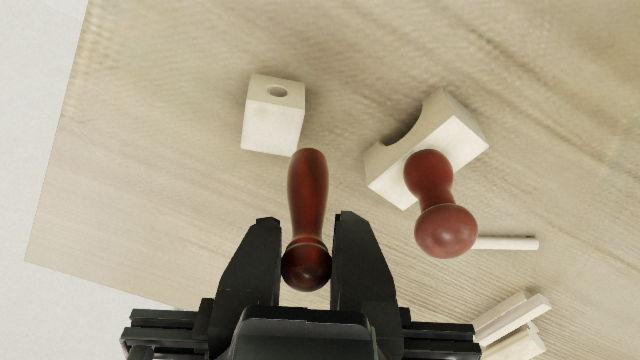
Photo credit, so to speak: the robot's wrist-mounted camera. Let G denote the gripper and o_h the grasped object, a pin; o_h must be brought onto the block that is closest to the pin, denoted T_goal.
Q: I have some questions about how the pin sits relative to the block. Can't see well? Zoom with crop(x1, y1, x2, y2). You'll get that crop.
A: crop(180, 10, 410, 240)
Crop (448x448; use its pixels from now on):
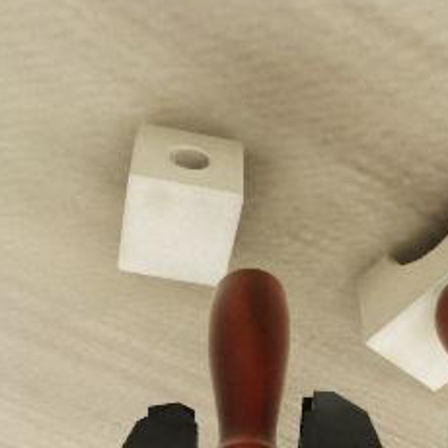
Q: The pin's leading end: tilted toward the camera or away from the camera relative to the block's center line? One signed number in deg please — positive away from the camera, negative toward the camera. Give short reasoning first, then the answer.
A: If it were straight, the pin would be seen about 38° from end-on
It's seen about 35° from end-on
Its back end leans 38 - 35 = 3° toward the camera, so its leading end points away from the camera
Answer: 3
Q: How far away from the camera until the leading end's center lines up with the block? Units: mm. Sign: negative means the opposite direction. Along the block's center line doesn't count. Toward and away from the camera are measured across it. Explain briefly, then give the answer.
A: Leading end at (249, 297), block at (178, 236)
Gap along the axis ≈ 19.8 mm
Pushed straight on, it lands at (251, 250)
Its miss has a component of 7.6 px away from the camera
Scale that way ≈ 3.22 px/mm
Offset = 7.6 / 3.22 = 2.4 mm
Answer: -2.4
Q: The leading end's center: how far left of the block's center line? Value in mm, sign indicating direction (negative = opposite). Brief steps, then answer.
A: Leading end at (249, 297), block at (178, 236)
Gap along the axis ≈ 19.8 mm
Pushed straight on, it lands at (251, 250)
Its miss has a component of 73.8 px right
Scale that way ≈ 3.9 px/mm
Offset = 73.8 / 3.9 = 18.9 mm
Answer: -18.9
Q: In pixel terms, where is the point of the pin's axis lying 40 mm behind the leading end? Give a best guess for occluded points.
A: (247, 411)
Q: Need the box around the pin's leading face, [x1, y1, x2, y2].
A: [212, 266, 286, 327]
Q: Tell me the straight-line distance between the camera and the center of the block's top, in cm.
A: 21.7 cm
